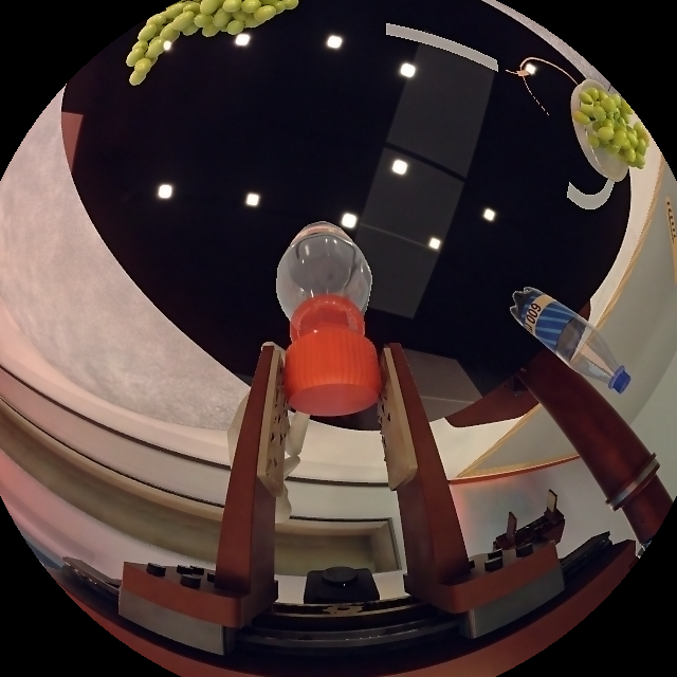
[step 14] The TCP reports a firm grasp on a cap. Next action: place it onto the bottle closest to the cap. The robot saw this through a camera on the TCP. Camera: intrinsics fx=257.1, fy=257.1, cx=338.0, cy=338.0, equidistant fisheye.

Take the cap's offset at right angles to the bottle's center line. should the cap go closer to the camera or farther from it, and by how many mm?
farther from the camera, 2.8 mm
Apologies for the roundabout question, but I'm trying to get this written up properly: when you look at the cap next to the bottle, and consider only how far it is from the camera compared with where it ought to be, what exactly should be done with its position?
Move it farther from the camera
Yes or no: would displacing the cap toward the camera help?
No
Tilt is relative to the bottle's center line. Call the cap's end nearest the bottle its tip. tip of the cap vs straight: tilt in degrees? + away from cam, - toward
-24.5°
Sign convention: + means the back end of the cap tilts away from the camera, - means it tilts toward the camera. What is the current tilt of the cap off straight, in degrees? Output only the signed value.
+24.5
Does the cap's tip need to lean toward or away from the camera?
It needs to lean away from the camera.
